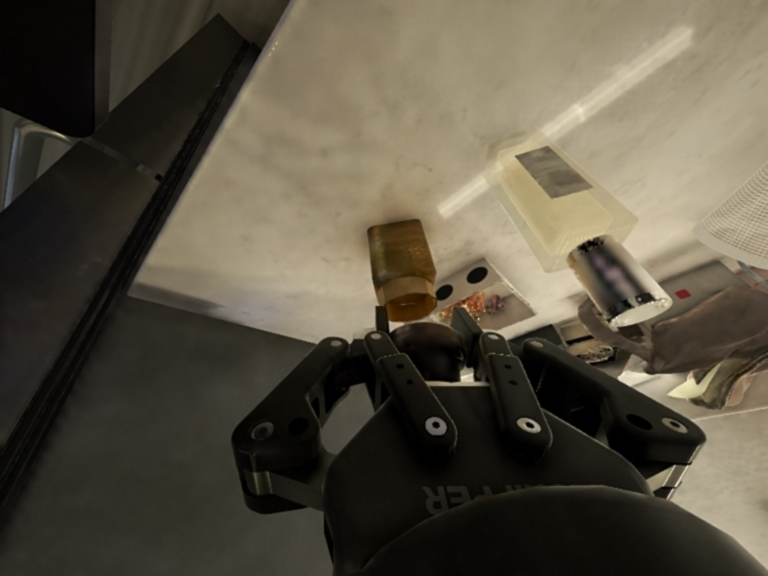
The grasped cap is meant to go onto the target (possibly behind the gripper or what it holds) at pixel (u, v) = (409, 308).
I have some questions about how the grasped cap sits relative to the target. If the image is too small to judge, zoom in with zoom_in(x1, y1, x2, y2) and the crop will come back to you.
zoom_in(330, 240, 480, 390)
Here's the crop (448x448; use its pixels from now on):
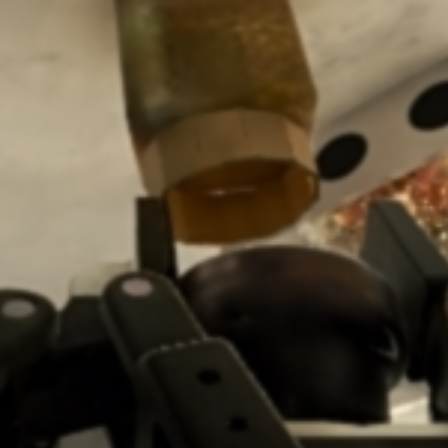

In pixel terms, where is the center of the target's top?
[236, 205]

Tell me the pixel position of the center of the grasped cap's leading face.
[277, 306]

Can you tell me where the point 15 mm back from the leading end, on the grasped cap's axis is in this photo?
[282, 374]

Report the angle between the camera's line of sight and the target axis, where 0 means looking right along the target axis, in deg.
61

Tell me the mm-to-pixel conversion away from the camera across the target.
2.2

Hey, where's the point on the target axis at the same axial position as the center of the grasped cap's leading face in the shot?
[262, 318]

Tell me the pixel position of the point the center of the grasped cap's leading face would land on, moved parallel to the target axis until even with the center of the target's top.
[249, 191]

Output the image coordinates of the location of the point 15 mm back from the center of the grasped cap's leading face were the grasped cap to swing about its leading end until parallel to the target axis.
[295, 380]

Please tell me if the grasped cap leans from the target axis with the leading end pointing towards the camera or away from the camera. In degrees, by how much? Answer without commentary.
13° away

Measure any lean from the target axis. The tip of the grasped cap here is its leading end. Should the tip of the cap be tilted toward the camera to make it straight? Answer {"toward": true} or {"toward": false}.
{"toward": true}

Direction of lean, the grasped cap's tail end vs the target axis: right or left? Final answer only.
left

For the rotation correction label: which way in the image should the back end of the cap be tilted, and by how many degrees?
Right, 8°

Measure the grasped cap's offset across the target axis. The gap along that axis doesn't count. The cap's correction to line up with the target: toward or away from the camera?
Away

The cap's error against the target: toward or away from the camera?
Toward
